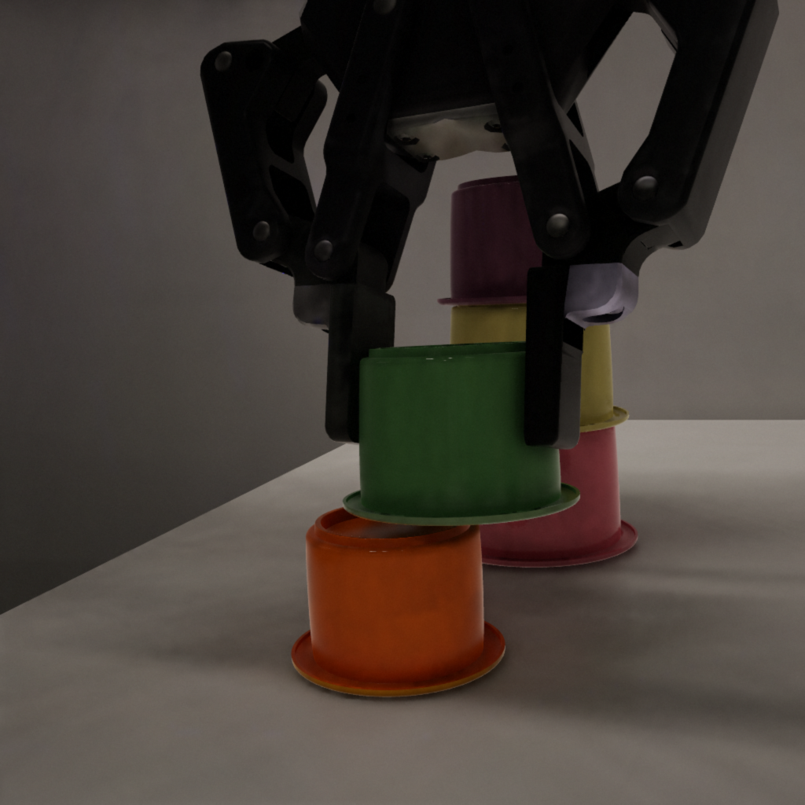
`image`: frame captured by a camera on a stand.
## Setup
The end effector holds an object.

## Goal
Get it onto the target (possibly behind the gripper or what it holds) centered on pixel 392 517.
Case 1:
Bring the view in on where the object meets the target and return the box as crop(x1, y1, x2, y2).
crop(280, 140, 740, 600)
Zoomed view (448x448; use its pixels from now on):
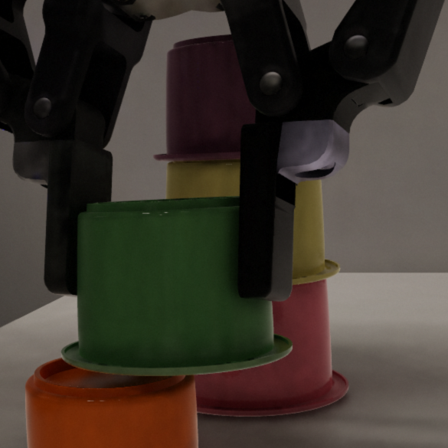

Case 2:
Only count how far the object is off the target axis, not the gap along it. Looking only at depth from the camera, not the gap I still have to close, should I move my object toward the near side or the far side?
Toward the far side.

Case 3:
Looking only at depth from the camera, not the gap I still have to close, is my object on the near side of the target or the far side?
It's on the near side.

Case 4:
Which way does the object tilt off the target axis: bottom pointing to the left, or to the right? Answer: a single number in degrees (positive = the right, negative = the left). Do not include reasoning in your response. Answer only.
0

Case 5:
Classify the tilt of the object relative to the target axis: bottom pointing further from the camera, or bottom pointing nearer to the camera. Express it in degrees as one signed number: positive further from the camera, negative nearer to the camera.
-3

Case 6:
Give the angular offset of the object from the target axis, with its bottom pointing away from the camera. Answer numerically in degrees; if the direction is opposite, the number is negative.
-3
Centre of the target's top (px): (109, 367)
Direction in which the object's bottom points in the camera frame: [0.05, 1.00, 0.07]
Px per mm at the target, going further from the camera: 1.0
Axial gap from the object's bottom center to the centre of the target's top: 3.3 mm
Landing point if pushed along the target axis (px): (176, 367)
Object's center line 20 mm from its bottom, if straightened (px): (172, 271)
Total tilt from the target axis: 3°
